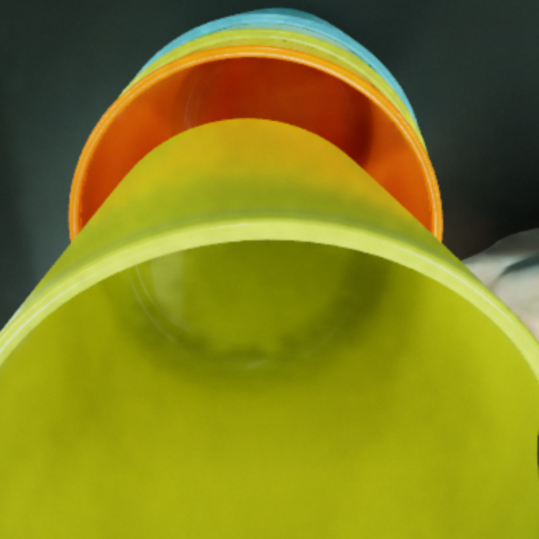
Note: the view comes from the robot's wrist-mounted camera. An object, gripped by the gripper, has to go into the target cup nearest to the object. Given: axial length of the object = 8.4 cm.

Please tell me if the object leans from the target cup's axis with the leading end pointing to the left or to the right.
Left

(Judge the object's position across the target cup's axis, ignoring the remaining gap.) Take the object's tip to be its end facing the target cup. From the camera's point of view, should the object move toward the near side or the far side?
Toward the near side.

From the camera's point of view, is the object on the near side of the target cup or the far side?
The far side.
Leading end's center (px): (244, 249)
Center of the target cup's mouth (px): (252, 234)
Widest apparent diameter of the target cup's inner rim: 354 px
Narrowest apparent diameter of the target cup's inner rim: 329 px
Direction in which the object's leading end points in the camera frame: [-0.02, -0.41, 0.91]
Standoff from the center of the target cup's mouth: 7.2 mm
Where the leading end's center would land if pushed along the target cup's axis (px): (247, 236)
